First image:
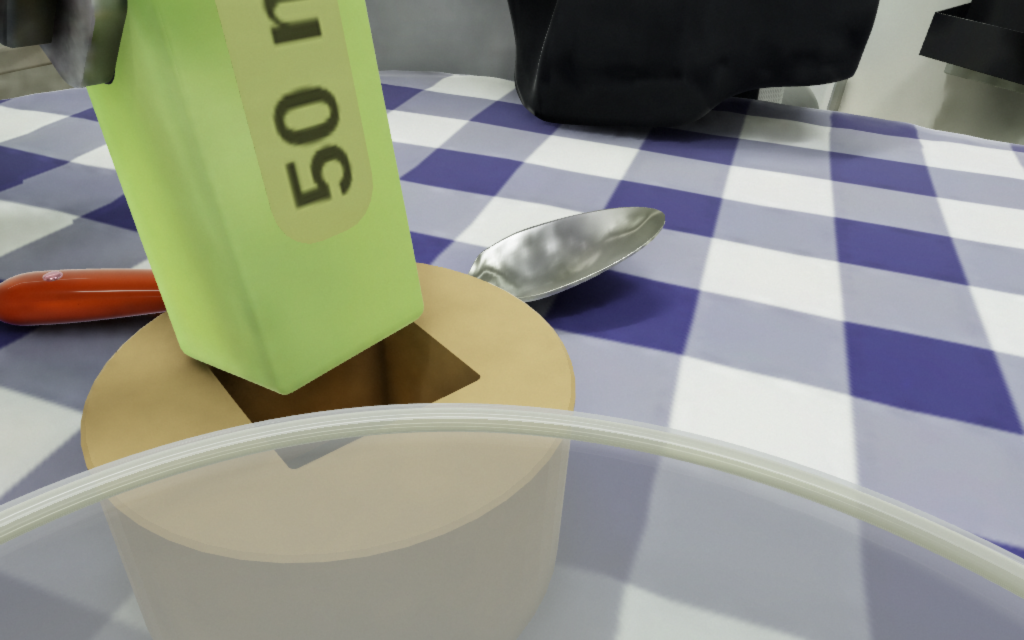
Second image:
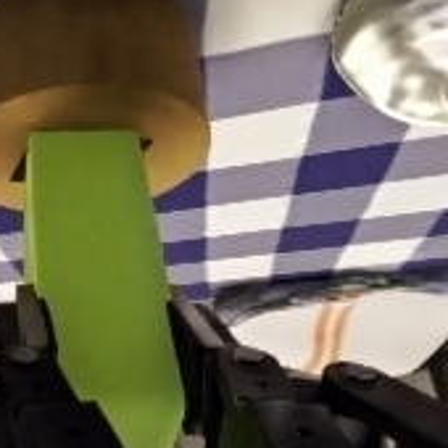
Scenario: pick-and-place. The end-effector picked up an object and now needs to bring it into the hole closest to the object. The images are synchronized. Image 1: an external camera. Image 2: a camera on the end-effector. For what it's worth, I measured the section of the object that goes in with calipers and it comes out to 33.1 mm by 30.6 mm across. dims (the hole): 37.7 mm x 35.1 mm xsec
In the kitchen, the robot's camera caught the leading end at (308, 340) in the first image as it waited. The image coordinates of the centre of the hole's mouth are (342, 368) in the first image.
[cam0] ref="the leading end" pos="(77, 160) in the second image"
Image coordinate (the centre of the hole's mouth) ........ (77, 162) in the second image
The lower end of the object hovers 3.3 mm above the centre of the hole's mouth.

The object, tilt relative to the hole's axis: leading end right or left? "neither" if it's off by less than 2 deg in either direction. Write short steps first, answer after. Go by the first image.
Leading end at (308, 340)
50 mm back along its center line: (229, 46)
If it were straight, that would be at (271, 51)
The difference has a component of 43.3 px left
At about 7.24 px/mm, that's 43.3 / 7.24 = 6.0 mm
Its back end leans asin(6.0 / 50) = 7° that way, so its leading end points right
Answer: Right

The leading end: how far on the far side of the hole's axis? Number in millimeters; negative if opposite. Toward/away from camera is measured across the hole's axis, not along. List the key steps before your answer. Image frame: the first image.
The first image: leading end at (308, 340), hole at (342, 368)
The second image: leading end at (77, 160), hole at (77, 162)
Let g be the gap along the axis, d the offset away from the first image's camera, and s the offset to the right in the first image
s ≈ -5.3 mm
In the first image it looks 5.5 mm out along the axis: 0.8 g + 0.59 d + 0.01 s = 5.5
In the second image it looks -0.5 mm out along the axis: 0.88 g - 0.33 d + 0.35 s = -0.5
Solving: g = 3.4 mm, d = 4.9 mm
Answer: +4.9

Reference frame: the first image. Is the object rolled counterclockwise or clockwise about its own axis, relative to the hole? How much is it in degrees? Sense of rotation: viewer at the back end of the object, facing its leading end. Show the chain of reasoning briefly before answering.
Across its leading end, its midline runs from (234, 381) to (372, 306)
Matched to the hole, that would run from (225, 376) to (381, 309)
So it's rolled about 11° counterclockwise
Answer: Counterclockwise, 11 deg

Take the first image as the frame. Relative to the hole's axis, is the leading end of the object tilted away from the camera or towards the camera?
Towards

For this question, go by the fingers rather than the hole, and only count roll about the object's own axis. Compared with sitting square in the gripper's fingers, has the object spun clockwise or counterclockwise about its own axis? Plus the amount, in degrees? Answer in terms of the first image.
Counterclockwise, 1 deg

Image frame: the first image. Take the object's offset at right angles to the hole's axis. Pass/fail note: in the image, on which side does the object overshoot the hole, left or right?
Left

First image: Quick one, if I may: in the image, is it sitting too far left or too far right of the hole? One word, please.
left

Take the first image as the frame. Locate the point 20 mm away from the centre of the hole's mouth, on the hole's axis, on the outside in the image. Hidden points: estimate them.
(332, 269)

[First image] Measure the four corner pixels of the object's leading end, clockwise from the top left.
(186, 361), (323, 293), (425, 321), (286, 404)

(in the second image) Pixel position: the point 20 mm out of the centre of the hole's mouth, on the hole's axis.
(81, 218)

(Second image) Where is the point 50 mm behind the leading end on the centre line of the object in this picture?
(93, 302)

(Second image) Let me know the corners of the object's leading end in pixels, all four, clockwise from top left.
(30, 127), (135, 127), (117, 189), (24, 189)

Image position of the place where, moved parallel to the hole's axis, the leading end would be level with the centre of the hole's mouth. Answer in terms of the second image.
(76, 151)

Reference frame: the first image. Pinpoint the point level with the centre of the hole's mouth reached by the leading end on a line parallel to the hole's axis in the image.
(310, 355)

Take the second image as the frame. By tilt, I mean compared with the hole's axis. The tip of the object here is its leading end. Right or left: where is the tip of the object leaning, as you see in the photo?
left

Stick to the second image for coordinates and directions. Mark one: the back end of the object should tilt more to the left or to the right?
left

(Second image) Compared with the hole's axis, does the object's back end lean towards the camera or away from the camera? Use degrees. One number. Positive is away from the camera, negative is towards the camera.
-11
